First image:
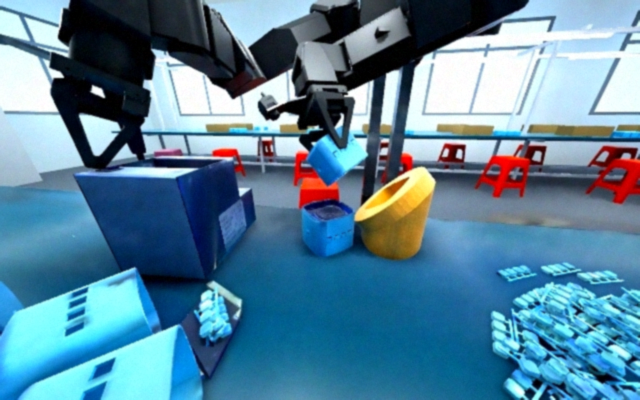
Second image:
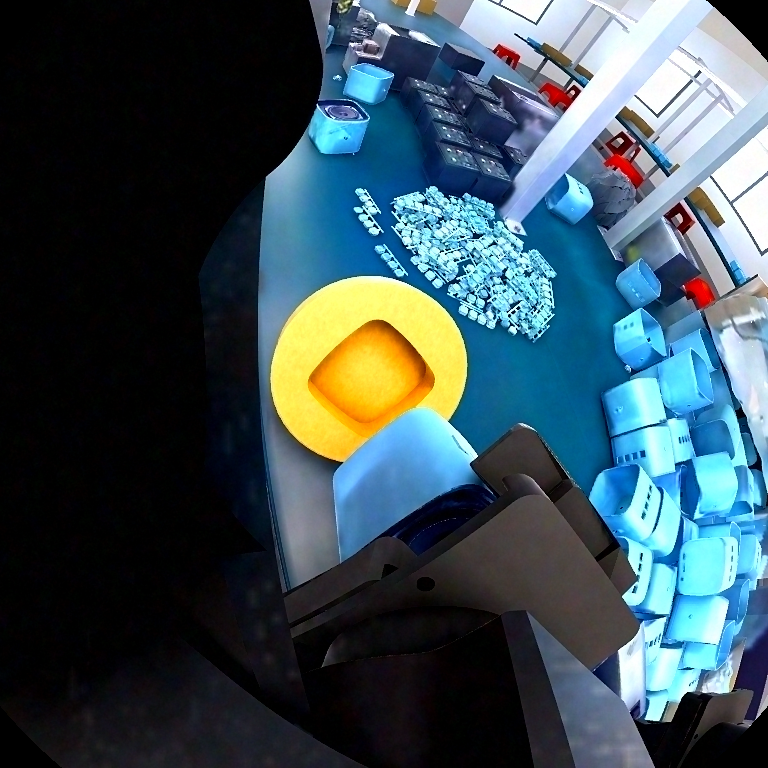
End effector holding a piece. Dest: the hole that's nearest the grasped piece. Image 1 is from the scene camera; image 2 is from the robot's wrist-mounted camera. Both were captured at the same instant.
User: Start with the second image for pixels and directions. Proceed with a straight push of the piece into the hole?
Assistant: No. Swing the piece's tail end 2.3° away from the viewer, pivoting on its leading end. Move the piece 28 mm toward the viewer. Then guide it straight in.
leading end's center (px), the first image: x=347, y=172
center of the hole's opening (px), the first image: x=385, y=193
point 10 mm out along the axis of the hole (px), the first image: x=382, y=189
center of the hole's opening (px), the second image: x=373, y=383
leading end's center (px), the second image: x=410, y=475
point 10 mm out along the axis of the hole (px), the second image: x=375, y=389
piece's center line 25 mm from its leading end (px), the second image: x=422, y=504
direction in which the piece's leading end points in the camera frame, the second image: [-0.17, -0.39, 0.90]
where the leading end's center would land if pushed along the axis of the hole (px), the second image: x=385, y=413
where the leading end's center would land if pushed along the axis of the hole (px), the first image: x=373, y=204
